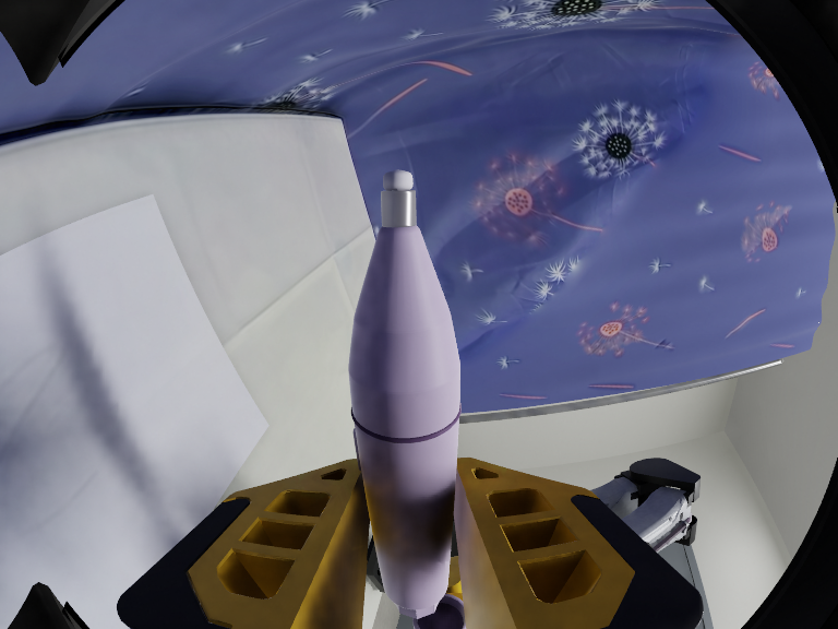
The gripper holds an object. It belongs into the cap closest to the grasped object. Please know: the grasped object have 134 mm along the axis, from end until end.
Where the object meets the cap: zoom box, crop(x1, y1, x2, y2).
crop(360, 489, 500, 629)
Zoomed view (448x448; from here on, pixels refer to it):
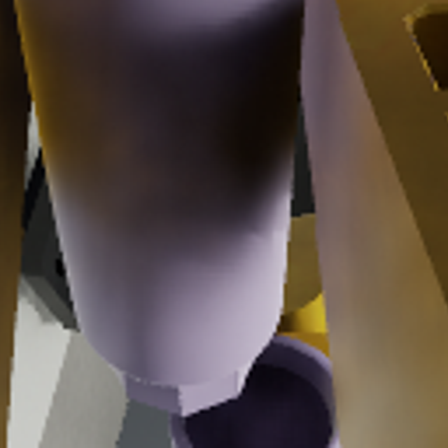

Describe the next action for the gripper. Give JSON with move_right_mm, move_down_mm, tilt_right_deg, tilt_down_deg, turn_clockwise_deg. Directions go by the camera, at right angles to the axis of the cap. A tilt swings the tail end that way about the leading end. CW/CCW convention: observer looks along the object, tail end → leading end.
{"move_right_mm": 9.0, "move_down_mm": 6.0, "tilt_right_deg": 0, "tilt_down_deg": 10, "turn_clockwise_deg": 0}
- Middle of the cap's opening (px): (261, 410)
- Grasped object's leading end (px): (181, 353)
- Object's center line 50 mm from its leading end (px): (167, 113)
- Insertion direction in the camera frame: [0.02, 0.87, 0.50]
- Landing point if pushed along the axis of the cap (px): (183, 366)
